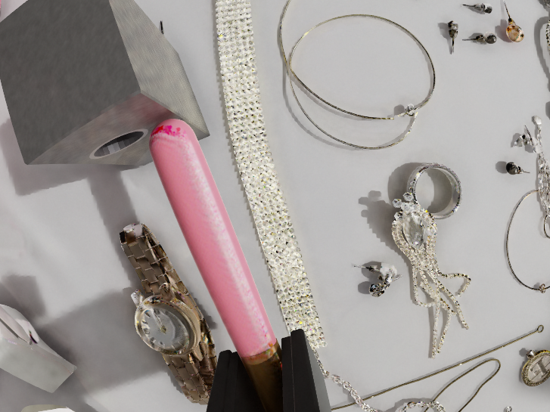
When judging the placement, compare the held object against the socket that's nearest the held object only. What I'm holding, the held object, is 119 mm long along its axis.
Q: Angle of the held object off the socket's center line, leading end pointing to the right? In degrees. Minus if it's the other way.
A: -1
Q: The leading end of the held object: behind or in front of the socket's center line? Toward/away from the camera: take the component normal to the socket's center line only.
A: In front
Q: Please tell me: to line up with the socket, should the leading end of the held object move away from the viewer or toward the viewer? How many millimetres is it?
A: Away, 7 mm
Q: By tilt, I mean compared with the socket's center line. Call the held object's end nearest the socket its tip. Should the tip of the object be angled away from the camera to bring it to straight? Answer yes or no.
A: no
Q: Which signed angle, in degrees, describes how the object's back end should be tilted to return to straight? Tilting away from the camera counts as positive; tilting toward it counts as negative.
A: +2°
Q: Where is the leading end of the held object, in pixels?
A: [163, 121]
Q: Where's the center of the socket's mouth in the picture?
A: [118, 144]
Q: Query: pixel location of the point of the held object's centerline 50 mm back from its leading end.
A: [232, 285]
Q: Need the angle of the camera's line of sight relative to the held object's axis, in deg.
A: 73°
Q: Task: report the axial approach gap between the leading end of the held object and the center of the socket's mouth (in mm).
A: 1 mm
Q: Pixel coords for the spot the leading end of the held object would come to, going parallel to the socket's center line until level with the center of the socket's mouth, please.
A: [162, 119]
